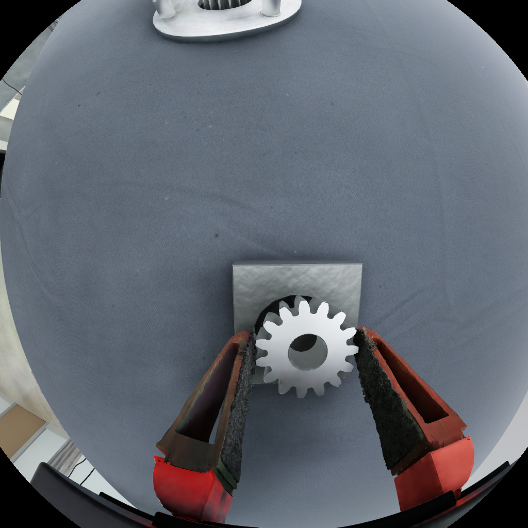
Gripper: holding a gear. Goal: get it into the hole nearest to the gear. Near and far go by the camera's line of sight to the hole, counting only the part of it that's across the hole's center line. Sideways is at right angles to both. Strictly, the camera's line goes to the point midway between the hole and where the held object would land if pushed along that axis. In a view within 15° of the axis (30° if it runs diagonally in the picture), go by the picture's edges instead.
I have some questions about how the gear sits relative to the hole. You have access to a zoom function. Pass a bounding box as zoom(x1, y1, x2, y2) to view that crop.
zoom(210, 220, 360, 370)
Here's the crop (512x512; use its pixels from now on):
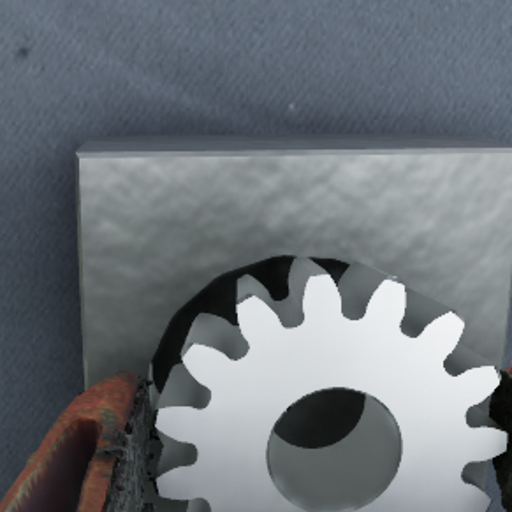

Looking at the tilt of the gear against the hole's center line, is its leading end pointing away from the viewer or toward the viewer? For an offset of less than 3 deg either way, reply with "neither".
away

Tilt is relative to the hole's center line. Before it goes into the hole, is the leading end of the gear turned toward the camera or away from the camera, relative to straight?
away
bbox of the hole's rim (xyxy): [148, 256, 423, 507]
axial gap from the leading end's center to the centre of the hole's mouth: 5.8 mm
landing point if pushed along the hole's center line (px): (307, 383)
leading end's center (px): (314, 399)
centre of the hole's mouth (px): (290, 390)
